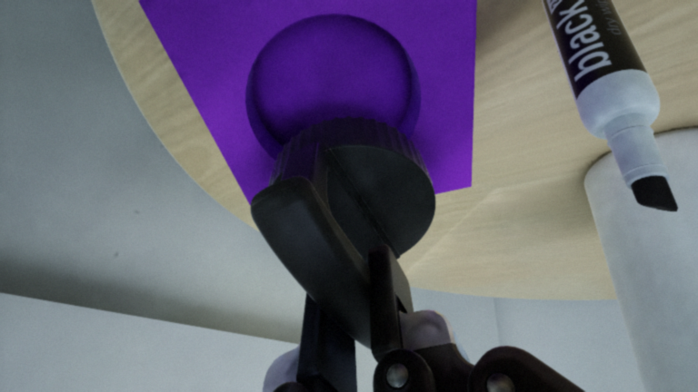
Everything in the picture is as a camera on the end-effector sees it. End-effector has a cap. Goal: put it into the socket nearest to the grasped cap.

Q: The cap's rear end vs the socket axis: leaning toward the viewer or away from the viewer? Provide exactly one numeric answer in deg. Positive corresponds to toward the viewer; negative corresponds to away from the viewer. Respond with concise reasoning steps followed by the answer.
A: If it were straight, the cap would be seen about 37° from end-on
It's seen about 38° from end-on
Its rear end leans 38 - 37 = 1° away from the viewer, so its leading end points toward the viewer
=> -1

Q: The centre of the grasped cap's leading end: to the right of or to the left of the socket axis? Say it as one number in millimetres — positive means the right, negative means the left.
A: +2.3

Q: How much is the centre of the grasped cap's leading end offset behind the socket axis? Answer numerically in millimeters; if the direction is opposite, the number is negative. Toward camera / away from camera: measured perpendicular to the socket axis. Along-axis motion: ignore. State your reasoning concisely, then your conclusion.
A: Leading end at x=348, y=185, socket at x=335, y=111
Gap along the axis ≈ 9.2 mm
Pushed straight in, it lands at x=347, y=174
Its miss has a component of 63.7 px away from the viewer
Scale that way ≈ 1.98 px/mm
Offset = 63.7 / 1.98 = 32.2 mm
=> +32.2

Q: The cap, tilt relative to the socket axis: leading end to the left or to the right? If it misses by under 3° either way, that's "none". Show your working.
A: Leading end at x=348, y=185
50 mm back along its center line: x=356, y=277
If it were straight, that would be at x=359, y=275
The difference has a component of 3.7 px to the left
At about 3.0 px/mm, that's 3.7 / 3.0 = 1.2 mm
Its rear end leans asin(1.2 / 50) = 1° that way, so its leading end points to the right
=> none

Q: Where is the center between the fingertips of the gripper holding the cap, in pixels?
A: x=359, y=275

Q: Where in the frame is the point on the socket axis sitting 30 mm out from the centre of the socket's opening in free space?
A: x=338, y=147

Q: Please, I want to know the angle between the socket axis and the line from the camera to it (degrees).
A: 24

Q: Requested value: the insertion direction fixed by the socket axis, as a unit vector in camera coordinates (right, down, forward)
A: [-0.07, -0.62, 0.78]

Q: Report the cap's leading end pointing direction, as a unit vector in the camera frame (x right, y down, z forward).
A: [-0.05, -0.64, 0.77]
